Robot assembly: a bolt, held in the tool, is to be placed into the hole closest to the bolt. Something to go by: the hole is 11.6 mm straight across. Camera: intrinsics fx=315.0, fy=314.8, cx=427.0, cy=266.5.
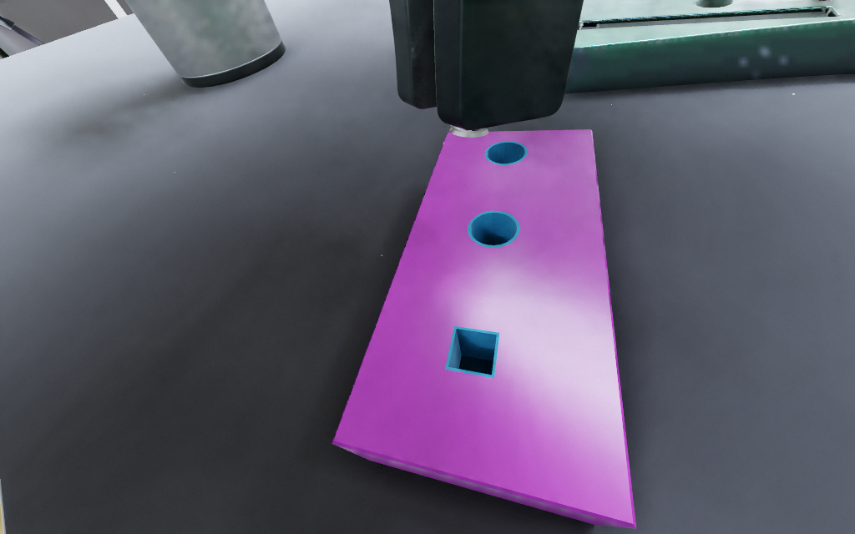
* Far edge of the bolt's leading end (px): [468, 124]
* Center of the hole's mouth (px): [493, 228]
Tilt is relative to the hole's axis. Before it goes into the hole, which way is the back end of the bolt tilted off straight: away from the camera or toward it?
The back end is tilted 11.9° away from the camera.
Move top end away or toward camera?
toward
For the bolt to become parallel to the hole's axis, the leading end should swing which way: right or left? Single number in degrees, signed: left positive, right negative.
-8.3
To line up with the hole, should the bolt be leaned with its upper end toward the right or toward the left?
Its upper end should be leaned toward the left.
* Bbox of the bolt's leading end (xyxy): [449, 124, 488, 137]
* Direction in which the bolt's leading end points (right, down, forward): [-0.01, 0.76, 0.65]
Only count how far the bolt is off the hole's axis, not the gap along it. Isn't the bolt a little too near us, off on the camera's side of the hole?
No
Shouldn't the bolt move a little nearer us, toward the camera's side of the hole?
Yes
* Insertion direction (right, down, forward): [0.16, 0.61, 0.78]
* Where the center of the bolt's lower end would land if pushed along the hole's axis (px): [474, 221]
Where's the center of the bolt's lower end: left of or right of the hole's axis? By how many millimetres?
5 mm left
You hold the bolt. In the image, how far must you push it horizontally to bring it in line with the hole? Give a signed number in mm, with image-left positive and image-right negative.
-5 mm
